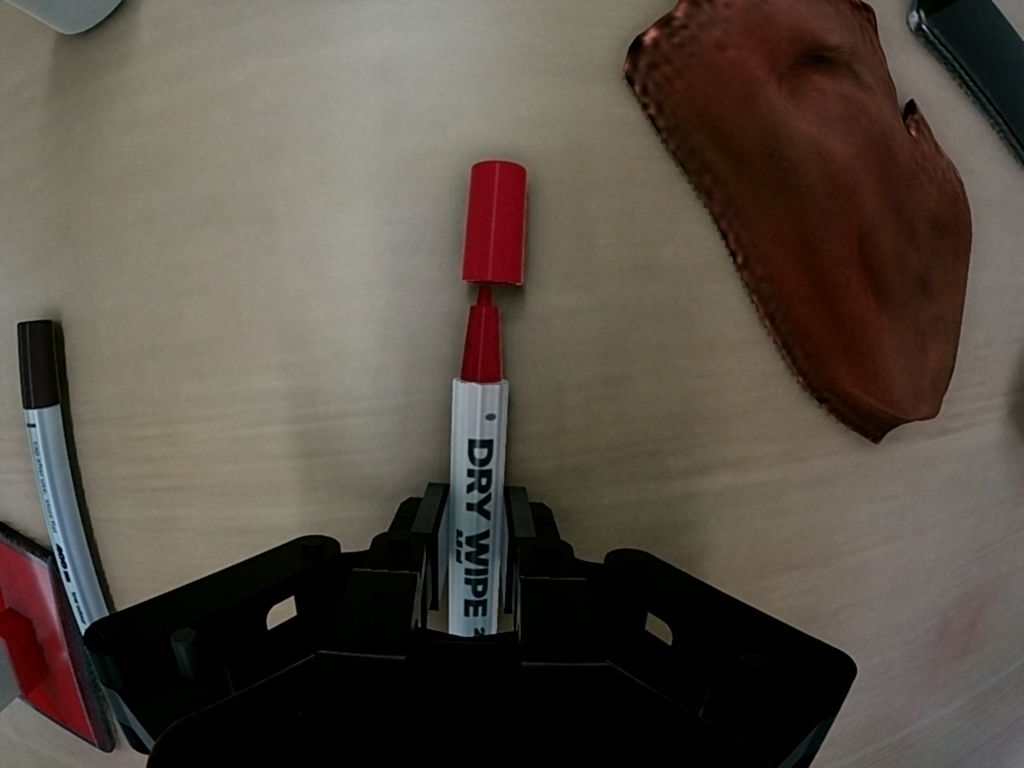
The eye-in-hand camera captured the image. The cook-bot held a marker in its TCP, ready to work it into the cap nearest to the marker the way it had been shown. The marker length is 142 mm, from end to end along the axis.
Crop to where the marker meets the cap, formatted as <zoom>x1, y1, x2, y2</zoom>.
<zoom>410, 250, 560, 400</zoom>
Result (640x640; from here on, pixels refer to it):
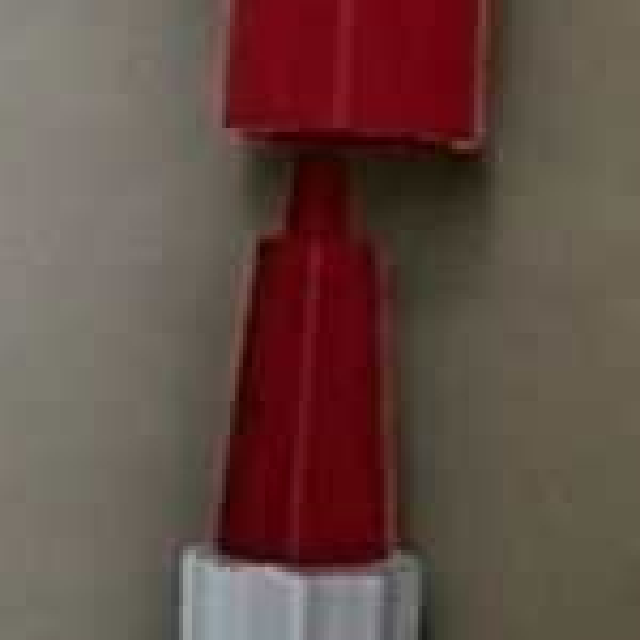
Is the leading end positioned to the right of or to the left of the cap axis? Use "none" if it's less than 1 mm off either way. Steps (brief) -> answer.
Leading end at (320, 160), cap at (348, 139)
Gap along the axis ≈ 1.4 mm
Pushed straight in, it lands at (321, 139)
Its miss has a component of 27.0 px left
Scale that way ≈ 15.65 px/mm
Offset = 27.0 / 15.65 = 1.7 mm
=> Left
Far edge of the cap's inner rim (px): (347, 144)
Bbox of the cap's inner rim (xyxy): [237, 130, 461, 147]
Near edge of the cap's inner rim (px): (350, 133)
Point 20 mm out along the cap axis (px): (331, 451)
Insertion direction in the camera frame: [0.06, -0.99, -0.14]
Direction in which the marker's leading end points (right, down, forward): [0.05, -0.99, -0.14]
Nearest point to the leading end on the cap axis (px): (347, 160)
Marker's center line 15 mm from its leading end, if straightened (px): (307, 391)
